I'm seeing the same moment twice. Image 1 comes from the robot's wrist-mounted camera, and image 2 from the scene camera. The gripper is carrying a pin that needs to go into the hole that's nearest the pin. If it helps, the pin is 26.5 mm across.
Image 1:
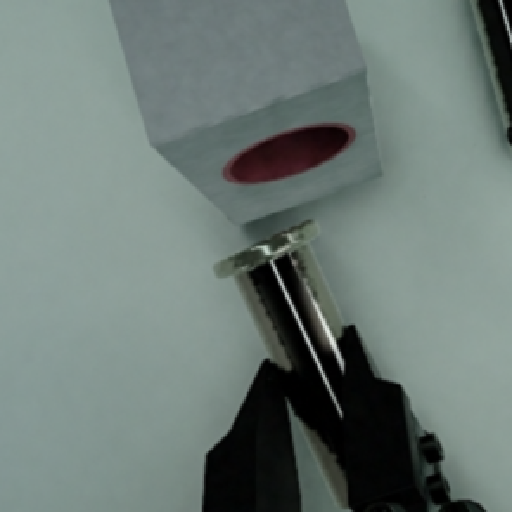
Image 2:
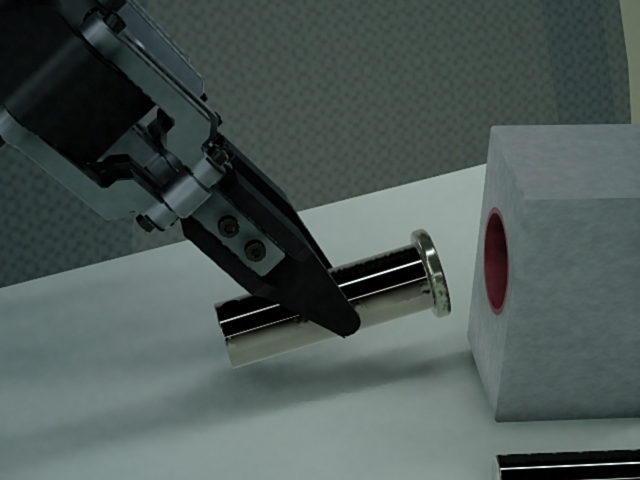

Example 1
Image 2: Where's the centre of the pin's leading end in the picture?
[437, 271]
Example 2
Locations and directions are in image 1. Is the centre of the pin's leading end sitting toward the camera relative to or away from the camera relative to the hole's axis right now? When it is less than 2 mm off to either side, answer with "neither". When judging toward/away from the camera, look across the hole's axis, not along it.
away
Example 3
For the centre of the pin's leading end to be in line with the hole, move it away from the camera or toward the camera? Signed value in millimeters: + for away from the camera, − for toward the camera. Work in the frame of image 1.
-12
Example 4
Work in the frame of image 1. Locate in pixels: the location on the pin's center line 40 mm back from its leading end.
[331, 396]
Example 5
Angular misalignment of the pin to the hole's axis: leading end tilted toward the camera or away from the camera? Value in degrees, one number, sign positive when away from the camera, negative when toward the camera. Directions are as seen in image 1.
-14
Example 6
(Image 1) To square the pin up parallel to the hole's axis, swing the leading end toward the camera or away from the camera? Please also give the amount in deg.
away, 14°
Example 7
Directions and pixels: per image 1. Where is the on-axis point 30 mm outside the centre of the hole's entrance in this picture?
[328, 285]
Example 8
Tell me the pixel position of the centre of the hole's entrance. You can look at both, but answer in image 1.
[289, 155]
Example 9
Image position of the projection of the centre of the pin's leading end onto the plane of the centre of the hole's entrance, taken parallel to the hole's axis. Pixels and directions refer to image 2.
[482, 270]
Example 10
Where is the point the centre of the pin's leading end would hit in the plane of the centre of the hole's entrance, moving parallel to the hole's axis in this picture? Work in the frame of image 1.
[245, 186]
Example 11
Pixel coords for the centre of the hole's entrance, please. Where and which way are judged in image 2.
[495, 261]
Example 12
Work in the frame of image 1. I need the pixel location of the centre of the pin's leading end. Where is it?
[262, 241]
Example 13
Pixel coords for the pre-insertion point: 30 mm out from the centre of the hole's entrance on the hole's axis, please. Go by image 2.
[389, 263]
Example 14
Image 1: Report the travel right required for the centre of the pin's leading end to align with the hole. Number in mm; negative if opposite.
11
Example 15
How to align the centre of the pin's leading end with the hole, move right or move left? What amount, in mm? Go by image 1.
right, 11 mm
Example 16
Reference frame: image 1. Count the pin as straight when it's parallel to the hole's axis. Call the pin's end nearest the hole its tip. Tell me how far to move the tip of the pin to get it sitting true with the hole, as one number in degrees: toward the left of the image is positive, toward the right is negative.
-7°
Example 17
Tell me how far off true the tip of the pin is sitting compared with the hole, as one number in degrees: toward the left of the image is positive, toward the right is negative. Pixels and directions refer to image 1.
7°
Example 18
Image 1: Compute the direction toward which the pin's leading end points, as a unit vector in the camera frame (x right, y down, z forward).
[-0.41, -0.90, -0.12]
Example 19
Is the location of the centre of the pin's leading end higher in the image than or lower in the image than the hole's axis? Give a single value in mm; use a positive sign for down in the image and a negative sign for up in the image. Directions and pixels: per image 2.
3
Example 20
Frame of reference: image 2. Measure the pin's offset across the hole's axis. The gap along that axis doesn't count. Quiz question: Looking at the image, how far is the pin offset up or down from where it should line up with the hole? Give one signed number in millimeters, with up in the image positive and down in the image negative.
-3 mm
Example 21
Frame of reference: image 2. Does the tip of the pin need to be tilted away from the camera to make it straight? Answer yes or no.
yes
